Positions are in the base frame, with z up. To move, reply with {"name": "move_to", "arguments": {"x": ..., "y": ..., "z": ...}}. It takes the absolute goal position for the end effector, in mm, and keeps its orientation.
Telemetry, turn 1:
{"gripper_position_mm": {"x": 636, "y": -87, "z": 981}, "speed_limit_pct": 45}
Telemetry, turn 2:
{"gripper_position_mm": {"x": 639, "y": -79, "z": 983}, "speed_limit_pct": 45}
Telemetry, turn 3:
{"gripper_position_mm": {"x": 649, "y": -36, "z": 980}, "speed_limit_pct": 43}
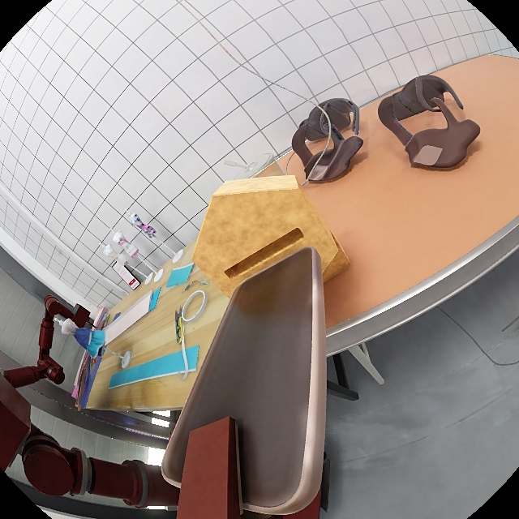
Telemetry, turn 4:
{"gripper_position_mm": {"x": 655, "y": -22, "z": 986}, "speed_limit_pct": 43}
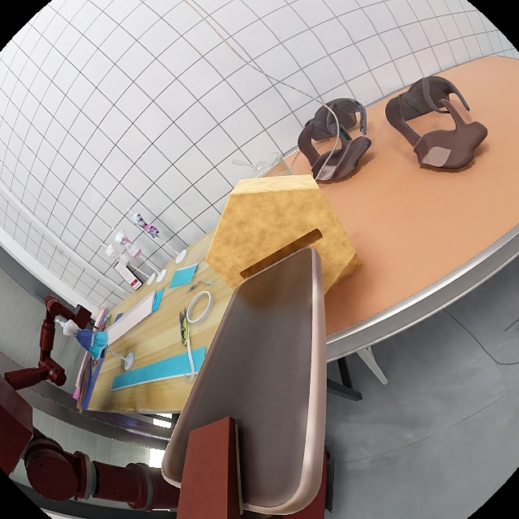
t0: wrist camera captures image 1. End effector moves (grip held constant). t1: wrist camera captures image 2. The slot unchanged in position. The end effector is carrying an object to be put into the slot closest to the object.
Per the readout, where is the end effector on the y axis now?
-22
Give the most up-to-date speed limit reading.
43%
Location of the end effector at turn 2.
{"x": 639, "y": -79, "z": 983}
